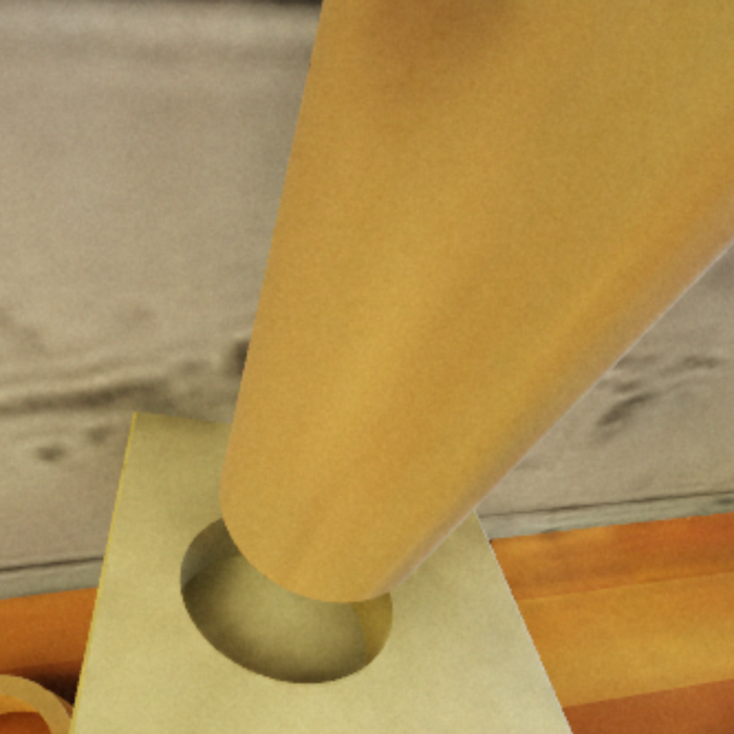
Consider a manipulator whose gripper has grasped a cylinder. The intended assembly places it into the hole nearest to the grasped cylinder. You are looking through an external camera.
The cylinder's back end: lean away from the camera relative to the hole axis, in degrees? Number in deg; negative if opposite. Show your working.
If it were straight, the cylinder would be seen about 52° from end-on
It's seen about 36° from end-on
Its back end leans 52 - 36 = 16° towards the camera, so its leading end points away from the camera
Answer: -16
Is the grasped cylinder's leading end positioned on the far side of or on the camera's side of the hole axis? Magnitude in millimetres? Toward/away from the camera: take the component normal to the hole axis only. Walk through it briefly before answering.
Leading end at (329, 501), hole at (292, 585)
Gap along the axis ≈ 14.4 mm
Pushed straight in, it lands at (299, 570)
Its miss has a component of 16.9 px away from the camera
Scale that way ≈ 4.98 px/mm
Offset = 16.9 / 4.98 = 3.4 mm
Answer: Far side, 3.4 mm
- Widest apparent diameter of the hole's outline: 220 px
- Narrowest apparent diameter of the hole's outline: 165 px
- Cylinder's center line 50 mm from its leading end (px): (561, 71)
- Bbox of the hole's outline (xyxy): [180, 509, 392, 683]
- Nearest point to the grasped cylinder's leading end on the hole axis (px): (322, 515)
